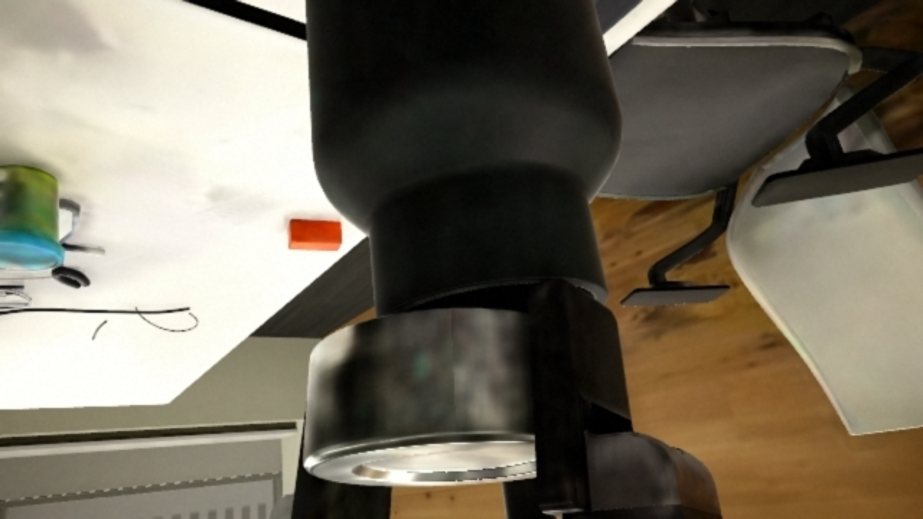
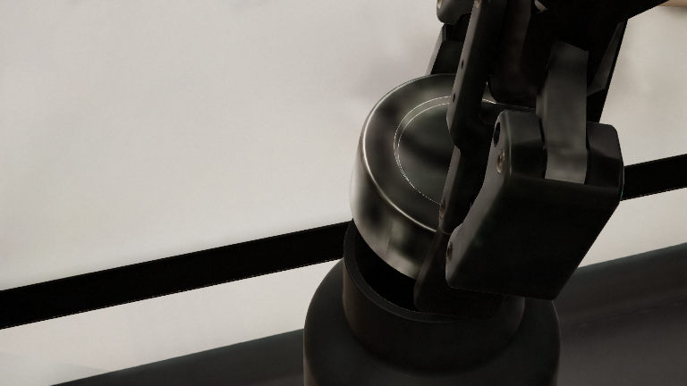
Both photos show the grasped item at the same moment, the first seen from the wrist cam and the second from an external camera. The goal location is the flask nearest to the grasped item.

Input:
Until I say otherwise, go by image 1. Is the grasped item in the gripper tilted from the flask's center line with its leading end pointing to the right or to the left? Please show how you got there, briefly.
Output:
Leading end at [449, 358]
20 mm back along its center line: [453, 458]
If it were straight, that would be at [461, 458]
The difference has a component of 7.3 px to the left
At about 5.12 px/mm, that's 7.3 / 5.12 = 1.4 mm
Its rear end leans asin(1.4 / 20) = 4° that way, so its leading end points to the right
Final answer: Right

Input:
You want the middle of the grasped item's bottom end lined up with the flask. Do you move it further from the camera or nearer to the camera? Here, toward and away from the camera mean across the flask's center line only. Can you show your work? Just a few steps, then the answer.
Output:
Image 1: leading end at [449, 358], flask at [492, 317]
Image 2: leading end at [454, 205], flask at [435, 248]
Let g be the gap along the axis, d the offset away from image 1's camera, and s the offset to the right in image 1
s ≈ -10.1 mm
In image 1 it looks 7.2 mm out along the axis: 0.97 g + 0.25 d + 0.01 s = 7.2
In image 2 it looks 4.5 mm across the axis (right is positive): -0.82 d - 0.57 s = 4.5
Solving: g = 7.1 mm, d = 1.5 mm
Final answer: Nearer

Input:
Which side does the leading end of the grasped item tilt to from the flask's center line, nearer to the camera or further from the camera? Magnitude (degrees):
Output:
7° further
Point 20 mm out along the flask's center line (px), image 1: [507, 414]
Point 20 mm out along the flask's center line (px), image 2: [437, 200]
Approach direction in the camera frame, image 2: [0.00, 0.64, 0.77]
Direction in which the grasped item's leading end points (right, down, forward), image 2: [-0.14, 0.62, 0.77]
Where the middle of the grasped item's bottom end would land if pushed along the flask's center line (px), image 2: [454, 222]
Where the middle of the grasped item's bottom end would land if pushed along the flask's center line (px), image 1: [445, 325]

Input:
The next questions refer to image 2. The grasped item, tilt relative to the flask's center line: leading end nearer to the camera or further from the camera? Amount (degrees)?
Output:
0°

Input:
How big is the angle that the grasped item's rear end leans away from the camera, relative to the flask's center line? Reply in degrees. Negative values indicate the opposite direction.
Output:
0

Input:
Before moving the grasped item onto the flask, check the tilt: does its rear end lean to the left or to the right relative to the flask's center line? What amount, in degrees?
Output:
8° right

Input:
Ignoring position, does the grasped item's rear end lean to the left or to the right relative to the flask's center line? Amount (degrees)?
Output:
8° right
